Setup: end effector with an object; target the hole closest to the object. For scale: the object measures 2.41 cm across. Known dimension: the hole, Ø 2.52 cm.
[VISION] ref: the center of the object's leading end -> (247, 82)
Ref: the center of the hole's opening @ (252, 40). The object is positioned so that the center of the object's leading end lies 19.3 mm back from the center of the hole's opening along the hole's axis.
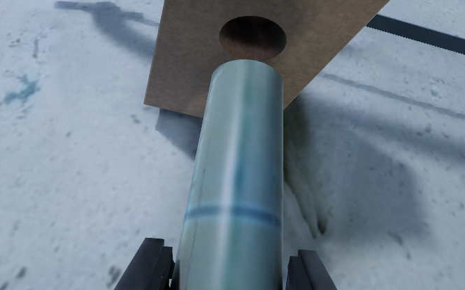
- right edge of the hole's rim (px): (286, 43)
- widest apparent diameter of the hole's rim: 68 px
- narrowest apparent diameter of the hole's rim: 45 px
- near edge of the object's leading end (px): (249, 58)
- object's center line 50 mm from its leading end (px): (230, 249)
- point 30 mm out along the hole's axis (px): (245, 111)
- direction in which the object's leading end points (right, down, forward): [0.06, -0.75, 0.66]
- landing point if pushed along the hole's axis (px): (251, 39)
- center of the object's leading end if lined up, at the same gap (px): (248, 83)

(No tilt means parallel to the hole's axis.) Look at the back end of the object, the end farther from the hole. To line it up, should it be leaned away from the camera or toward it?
Away

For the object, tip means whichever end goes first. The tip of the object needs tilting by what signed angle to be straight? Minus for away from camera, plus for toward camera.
+4.9°
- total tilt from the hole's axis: 4.9 deg
